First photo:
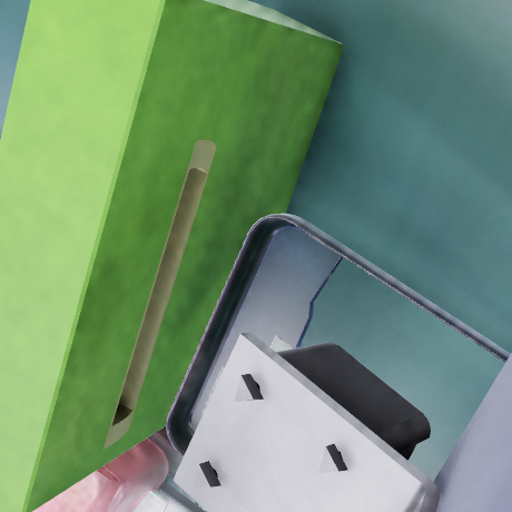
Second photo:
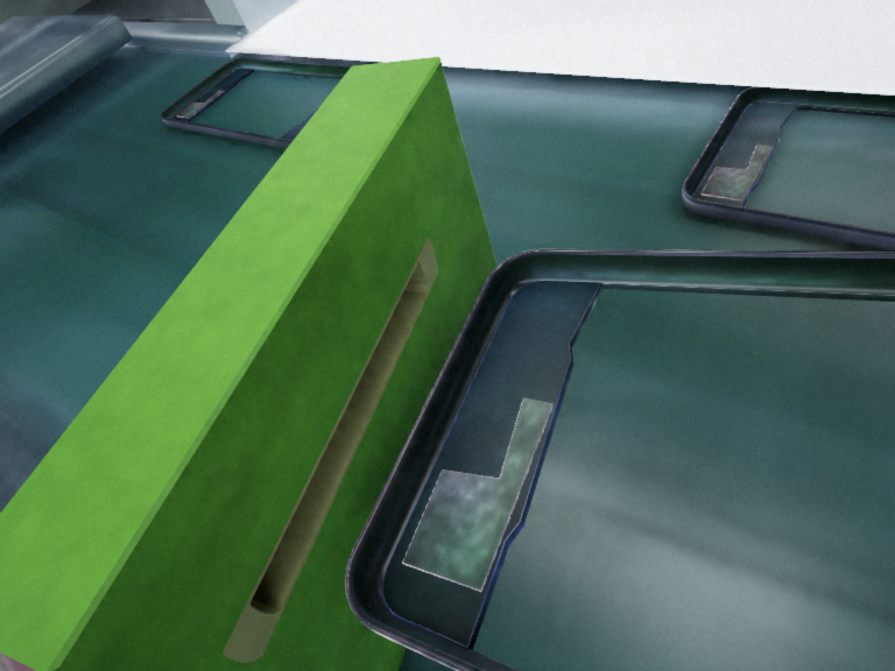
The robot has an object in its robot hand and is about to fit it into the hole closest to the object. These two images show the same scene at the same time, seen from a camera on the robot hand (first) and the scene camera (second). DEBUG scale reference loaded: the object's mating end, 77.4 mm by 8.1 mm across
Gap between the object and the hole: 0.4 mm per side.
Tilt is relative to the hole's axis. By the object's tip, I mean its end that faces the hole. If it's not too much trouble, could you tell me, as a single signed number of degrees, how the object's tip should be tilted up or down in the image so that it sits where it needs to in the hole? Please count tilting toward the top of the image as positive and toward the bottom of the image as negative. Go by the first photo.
-8°
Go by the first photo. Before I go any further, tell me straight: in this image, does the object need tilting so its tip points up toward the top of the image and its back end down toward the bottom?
No
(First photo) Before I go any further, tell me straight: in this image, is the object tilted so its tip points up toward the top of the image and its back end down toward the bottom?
Yes
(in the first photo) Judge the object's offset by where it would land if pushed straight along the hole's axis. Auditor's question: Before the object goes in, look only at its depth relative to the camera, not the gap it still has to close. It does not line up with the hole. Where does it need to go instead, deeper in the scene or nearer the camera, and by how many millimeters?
Deeper in the scene, 4 mm
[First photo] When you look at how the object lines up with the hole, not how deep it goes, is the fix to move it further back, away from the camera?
Yes
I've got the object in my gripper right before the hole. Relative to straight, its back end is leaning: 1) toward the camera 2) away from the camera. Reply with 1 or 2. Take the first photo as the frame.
1
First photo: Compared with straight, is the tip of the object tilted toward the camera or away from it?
The tip is tilted 4° away from the camera.
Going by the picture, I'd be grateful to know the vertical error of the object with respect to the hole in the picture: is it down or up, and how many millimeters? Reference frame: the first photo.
Up, 1 mm
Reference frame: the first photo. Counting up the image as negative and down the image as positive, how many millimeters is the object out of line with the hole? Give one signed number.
-1 mm
